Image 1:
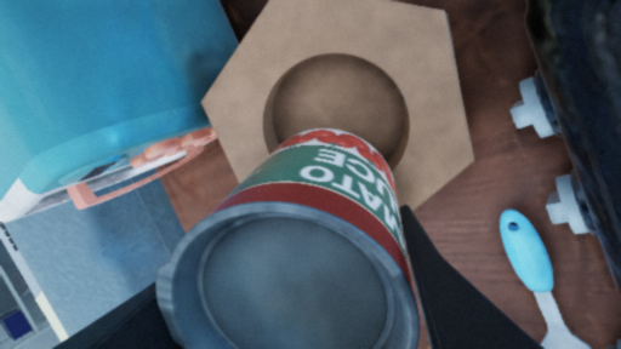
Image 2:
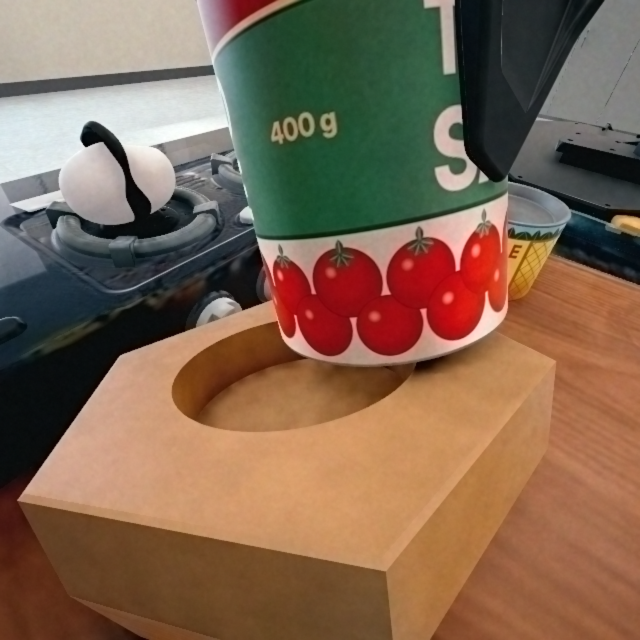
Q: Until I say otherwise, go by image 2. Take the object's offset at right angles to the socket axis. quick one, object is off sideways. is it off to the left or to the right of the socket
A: to the right
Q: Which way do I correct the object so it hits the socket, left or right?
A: left
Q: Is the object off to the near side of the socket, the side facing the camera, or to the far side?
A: far
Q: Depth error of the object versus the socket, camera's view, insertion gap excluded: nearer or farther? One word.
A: farther
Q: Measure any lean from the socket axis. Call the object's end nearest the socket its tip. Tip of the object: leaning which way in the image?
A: Right
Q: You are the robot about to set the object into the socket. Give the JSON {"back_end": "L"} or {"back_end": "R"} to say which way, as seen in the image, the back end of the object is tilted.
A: {"back_end": "L"}
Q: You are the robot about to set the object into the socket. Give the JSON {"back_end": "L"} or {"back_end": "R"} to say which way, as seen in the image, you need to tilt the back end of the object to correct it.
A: {"back_end": "R"}
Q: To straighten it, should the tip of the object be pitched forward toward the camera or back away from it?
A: The tip should be pitched forward toward the camera.
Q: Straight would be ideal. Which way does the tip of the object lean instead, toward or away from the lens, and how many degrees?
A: Away from the lens, 2°
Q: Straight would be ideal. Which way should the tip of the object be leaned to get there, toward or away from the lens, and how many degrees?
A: Toward the lens, 2°
